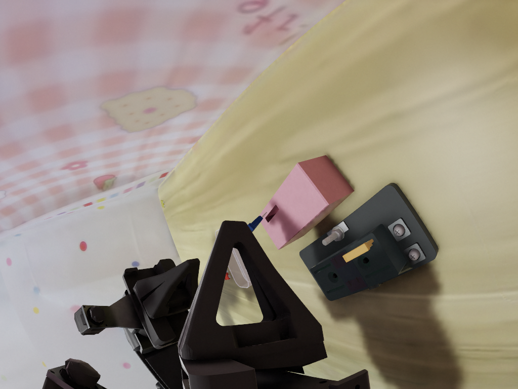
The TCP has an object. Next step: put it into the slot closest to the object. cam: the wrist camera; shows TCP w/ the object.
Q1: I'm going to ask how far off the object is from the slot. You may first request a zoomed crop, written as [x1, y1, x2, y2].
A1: [220, 180, 320, 280]
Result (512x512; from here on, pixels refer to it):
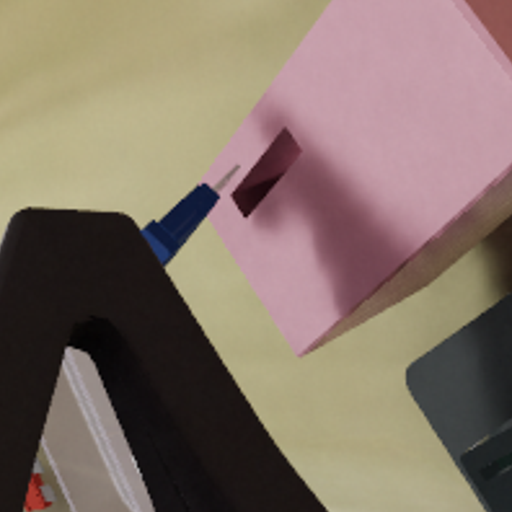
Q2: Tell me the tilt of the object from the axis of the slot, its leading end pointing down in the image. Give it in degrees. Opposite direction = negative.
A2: -17
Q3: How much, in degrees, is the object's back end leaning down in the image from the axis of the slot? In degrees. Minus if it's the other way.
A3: 17
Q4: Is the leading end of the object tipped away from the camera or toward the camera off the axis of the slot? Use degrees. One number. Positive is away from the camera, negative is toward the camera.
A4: 5
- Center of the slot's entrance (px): [264, 174]
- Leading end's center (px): [219, 191]
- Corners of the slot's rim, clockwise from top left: [285, 125], [302, 151], [245, 219], [230, 195]
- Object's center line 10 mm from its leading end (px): [172, 235]
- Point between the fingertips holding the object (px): [70, 215]
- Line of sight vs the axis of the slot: 54 deg
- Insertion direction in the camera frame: [0.78, -0.27, 0.57]
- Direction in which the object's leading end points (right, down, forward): [0.59, -0.50, 0.63]
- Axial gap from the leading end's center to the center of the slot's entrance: 8.1 mm
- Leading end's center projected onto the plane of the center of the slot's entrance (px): [265, 171]
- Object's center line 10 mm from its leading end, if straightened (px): [157, 217]
